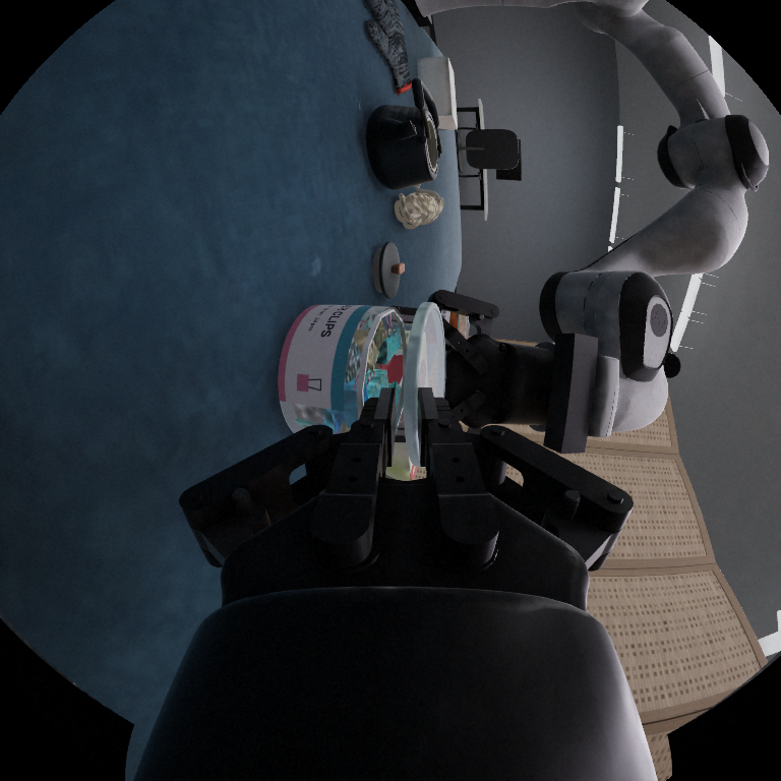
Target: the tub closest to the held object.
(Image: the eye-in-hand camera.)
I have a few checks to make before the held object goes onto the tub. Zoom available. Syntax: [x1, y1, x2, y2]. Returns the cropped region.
[250, 260, 520, 530]
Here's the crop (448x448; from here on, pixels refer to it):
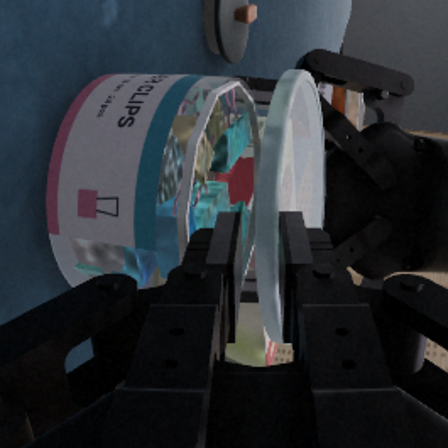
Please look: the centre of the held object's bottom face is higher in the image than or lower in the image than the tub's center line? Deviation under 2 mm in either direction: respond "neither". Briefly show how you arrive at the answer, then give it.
Leading end at [290, 206], tub at [232, 201]
Gap along the axis ≈ 24.8 mm
Pushed straight on, it lands at [228, 200]
Its miss has a component of 0.8 px toward the top of the picture
Scale that way ≈ 2.55 px/mm
Offset = 0.8 / 2.55 = 0.3 mm
Answer: neither
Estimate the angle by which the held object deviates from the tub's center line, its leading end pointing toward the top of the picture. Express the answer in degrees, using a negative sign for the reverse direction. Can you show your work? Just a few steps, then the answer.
Leading end at [290, 206]
10 mm back along its center line: [316, 208]
If it were straight, that would be at [316, 209]
The difference has a component of 1.3 px toward the top of the picture
At about 2.69 px/mm, that's 1.3 / 2.69 = 0.5 mm
Its rear end leans asin(0.5 / 10) = 3° that way, so its leading end points toward the bottom of the picture
Answer: -3
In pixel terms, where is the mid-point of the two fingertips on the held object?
[260, 252]
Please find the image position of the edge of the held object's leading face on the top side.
[296, 74]
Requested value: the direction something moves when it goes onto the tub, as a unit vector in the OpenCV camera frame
[-0.95, -0.10, 0.29]
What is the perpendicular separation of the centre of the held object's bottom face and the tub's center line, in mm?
5.4 mm
